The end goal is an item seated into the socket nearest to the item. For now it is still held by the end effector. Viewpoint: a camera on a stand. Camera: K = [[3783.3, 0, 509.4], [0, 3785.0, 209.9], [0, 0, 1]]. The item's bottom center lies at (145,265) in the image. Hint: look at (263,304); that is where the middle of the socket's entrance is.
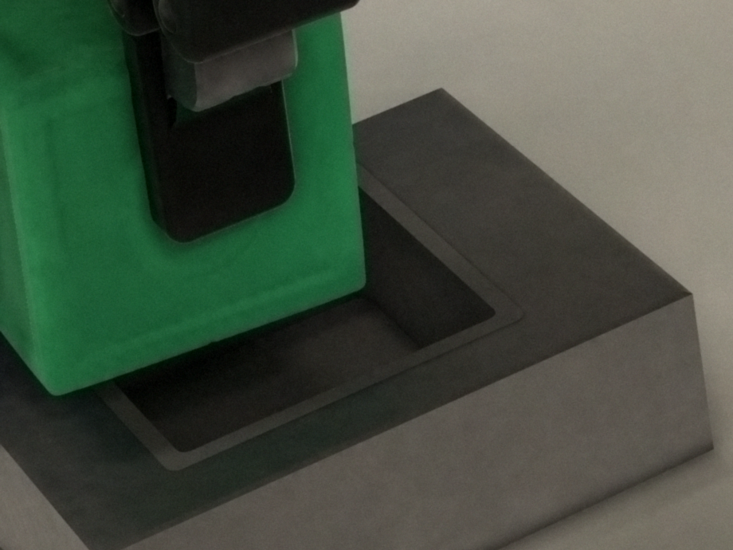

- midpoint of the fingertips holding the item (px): (145,153)
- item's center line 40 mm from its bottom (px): (113,49)
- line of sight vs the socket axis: 56.6°
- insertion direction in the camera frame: [0.14, 0.83, 0.54]
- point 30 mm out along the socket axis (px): (230,148)
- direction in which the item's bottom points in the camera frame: [0.07, 0.84, 0.54]
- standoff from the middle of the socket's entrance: 12.9 mm
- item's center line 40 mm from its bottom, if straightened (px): (95,51)
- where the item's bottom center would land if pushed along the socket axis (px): (160,331)

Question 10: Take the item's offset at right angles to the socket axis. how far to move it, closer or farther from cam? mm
farther, 1.2 mm

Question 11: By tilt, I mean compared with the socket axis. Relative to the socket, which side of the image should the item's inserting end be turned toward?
Right

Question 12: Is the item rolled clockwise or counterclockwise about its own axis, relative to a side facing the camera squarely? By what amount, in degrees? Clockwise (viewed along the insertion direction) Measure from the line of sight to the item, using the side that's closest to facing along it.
counterclockwise, 18.8°

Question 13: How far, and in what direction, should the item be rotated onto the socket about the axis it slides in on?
1.7 degrees counterclockwise

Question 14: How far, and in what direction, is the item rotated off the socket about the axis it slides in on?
1.7 degrees clockwise

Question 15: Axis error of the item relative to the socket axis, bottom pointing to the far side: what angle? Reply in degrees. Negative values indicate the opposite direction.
0.8

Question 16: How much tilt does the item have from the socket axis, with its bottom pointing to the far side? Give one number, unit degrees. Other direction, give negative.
0.8
